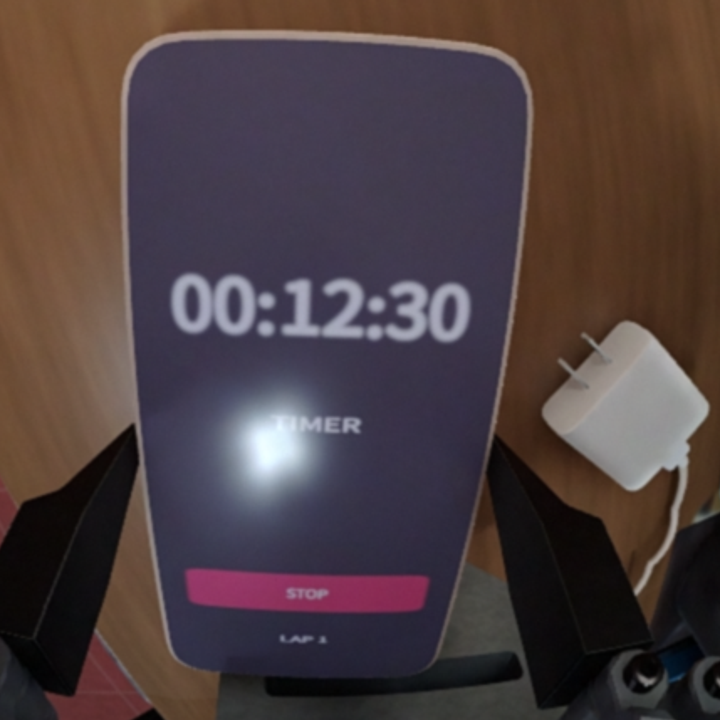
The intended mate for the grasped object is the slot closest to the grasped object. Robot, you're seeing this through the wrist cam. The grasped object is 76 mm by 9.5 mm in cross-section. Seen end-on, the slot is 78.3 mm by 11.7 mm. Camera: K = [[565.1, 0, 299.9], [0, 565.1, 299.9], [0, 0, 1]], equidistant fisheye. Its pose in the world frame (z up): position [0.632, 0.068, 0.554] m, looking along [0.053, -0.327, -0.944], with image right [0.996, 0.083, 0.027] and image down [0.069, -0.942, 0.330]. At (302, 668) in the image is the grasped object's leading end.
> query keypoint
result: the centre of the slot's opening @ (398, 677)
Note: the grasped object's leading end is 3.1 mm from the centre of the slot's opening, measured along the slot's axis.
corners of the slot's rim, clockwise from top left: (265, 664), (515, 649), (525, 678), (264, 696)
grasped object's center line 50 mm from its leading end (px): (309, 545)
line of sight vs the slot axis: 34 deg
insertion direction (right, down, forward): [-0.04, 0.94, 0.33]
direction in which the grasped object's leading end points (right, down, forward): [-0.03, 0.96, 0.28]
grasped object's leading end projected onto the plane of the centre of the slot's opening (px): (301, 674)
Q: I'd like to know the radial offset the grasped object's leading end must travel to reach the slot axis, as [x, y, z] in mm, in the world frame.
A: [28.2, 1.1, 2.6]
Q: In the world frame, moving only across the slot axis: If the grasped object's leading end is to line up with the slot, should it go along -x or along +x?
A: +x
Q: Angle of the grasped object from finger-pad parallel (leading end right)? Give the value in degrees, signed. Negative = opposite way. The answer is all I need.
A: 0
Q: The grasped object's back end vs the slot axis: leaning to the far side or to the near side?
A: far side
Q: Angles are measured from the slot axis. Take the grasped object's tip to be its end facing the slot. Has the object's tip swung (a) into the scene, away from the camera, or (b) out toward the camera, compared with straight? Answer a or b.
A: b
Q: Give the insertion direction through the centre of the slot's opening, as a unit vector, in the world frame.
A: [0.04, -1.00, 0.00]
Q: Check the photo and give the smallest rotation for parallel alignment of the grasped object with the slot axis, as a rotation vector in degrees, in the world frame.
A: [3, 0, -1]
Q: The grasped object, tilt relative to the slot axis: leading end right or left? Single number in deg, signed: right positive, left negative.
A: 1
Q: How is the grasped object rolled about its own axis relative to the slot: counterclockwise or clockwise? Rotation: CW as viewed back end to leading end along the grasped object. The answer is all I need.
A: clockwise
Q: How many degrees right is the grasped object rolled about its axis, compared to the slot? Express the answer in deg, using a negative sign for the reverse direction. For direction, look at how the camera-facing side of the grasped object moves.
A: -3
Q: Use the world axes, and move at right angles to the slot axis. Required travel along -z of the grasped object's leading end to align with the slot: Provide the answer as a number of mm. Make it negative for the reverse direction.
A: -2.6
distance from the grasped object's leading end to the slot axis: 28.4 mm
